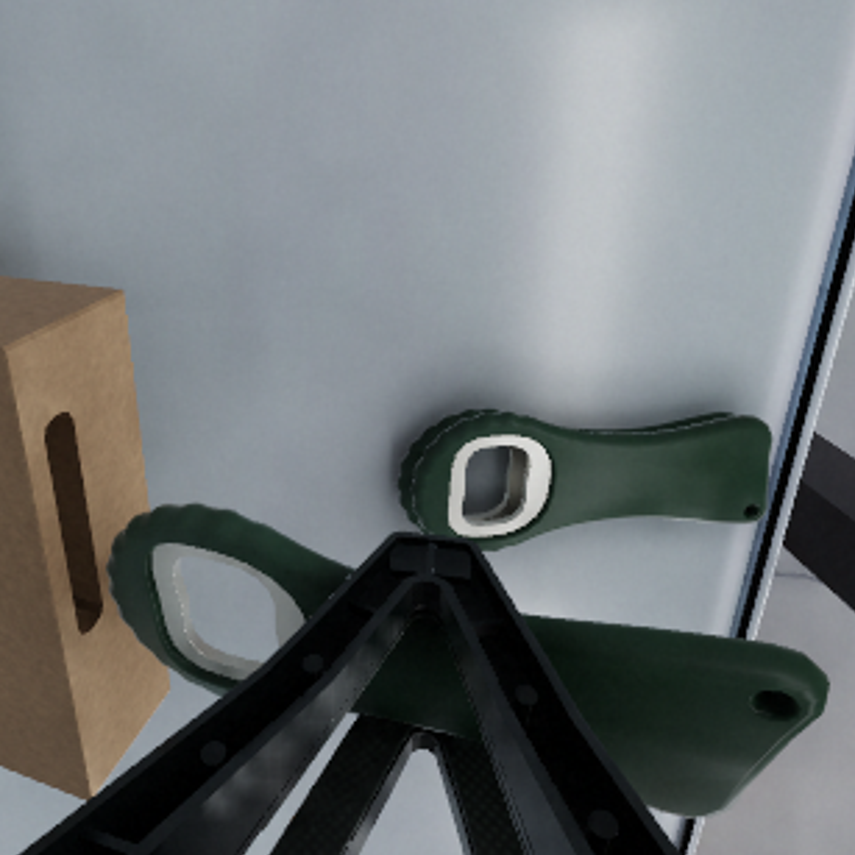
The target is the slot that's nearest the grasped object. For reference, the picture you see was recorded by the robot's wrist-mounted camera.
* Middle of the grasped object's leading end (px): (113, 583)
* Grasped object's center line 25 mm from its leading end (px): (233, 612)
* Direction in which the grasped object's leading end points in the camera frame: [-0.93, -0.11, 0.36]
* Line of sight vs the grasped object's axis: 58°
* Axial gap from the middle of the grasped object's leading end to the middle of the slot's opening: 7.8 mm
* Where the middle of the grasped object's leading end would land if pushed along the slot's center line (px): (78, 573)
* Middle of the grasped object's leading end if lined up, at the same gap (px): (111, 537)
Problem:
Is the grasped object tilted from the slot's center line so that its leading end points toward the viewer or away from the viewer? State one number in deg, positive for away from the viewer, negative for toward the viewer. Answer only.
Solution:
1
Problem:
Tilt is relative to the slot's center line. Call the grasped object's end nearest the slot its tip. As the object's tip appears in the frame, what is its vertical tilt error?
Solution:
Tip tilted down
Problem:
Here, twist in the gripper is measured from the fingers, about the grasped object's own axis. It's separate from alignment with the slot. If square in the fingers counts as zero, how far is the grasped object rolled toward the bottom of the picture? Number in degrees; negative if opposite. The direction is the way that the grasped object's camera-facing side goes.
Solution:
0
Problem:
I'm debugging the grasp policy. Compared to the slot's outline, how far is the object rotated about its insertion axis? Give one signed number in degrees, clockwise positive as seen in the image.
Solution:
-8°
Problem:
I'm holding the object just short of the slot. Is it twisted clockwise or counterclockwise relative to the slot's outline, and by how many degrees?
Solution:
Counterclockwise, 8 degrees.
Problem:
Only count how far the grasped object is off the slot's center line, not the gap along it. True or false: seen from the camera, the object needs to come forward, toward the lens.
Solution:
True
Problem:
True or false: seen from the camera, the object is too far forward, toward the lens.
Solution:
False
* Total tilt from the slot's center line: 2°
